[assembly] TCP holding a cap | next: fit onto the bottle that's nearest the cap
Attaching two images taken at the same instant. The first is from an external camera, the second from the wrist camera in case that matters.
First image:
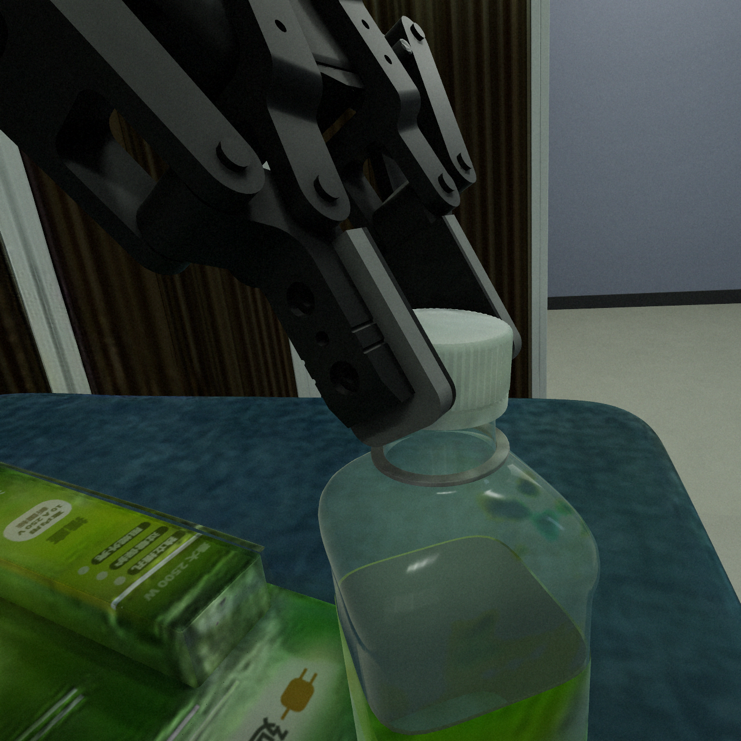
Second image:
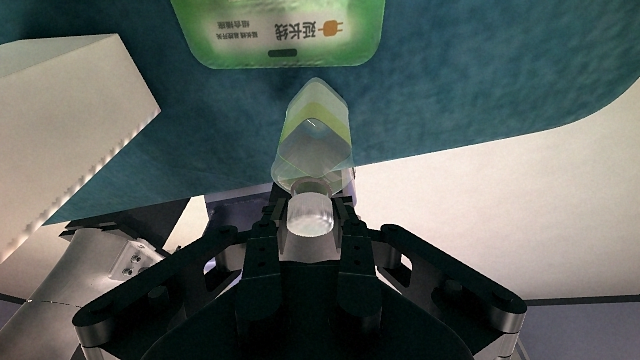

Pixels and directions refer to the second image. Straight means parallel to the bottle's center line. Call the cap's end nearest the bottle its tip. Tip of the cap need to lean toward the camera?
No
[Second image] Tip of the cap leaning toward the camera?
Yes
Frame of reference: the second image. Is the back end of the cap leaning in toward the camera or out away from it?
away
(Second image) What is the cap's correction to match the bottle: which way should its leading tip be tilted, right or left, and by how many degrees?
Right, 3 degrees
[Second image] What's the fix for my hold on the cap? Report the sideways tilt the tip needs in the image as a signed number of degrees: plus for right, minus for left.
3°
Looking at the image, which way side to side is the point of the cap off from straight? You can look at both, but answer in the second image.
Left
